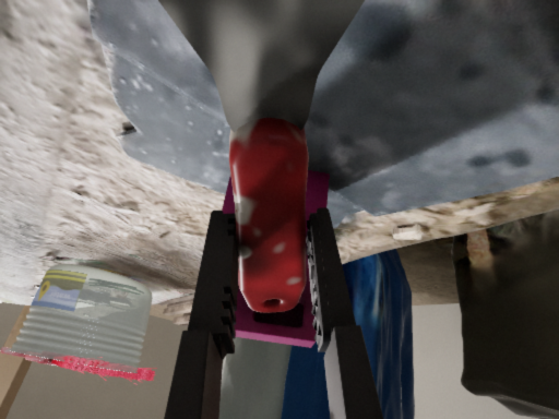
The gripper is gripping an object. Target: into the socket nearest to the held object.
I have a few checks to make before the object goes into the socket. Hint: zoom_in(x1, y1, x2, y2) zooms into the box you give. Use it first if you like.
zoom_in(200, 200, 350, 350)
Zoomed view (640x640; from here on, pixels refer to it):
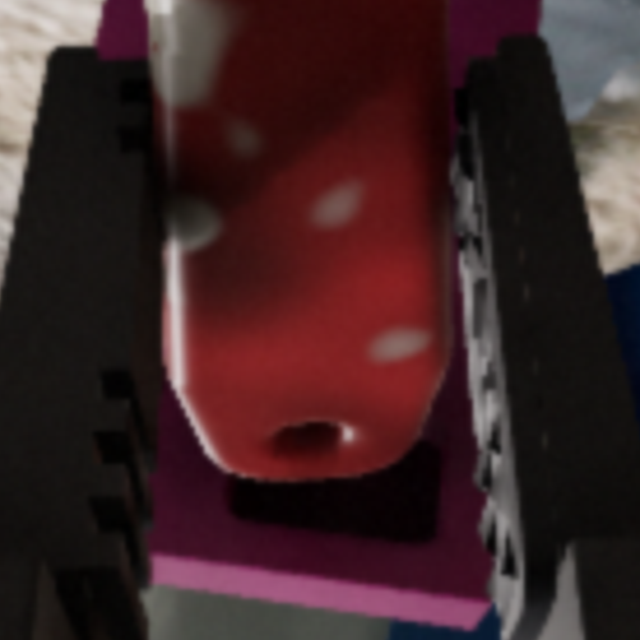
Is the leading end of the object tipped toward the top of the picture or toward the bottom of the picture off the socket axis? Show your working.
Leading end at [310, 426]
50 mm back along its center line: [302, 180]
If it were straight, that would be at [302, 274]
The difference has a component of 97.7 px toward the top of the picture
At about 12.17 px/mm, that's 97.7 / 12.17 = 8.0 mm
Its rear end leans asin(8.0 / 50) = 9° that way, so its leading end points toward the bottom of the picture
Answer: down
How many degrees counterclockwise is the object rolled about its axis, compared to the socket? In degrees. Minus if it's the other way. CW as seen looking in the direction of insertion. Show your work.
Across its leading end, its midline runs from [247, 430] to [372, 423]
Matched to the socket, that would run from [248, 418] to [372, 434]
So it's rolled about 11° counterclockwise
Answer: 11
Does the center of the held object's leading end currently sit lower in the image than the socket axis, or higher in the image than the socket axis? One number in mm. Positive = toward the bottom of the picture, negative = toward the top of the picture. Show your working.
Leading end at [310, 426], socket at [337, 466]
Gap along the axis ≈ 4.6 mm
Pushed straight in, it lands at [310, 436]
Its miss has a component of 30.4 px toward the top of the picture
Scale that way ≈ 9.36 px/mm
Offset = 30.4 / 9.36 = 3.2 mm
Answer: -3.2
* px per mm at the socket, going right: 9.3
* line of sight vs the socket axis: 11°
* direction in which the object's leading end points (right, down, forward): [0.00, 0.60, 0.80]
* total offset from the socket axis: 4.4 mm
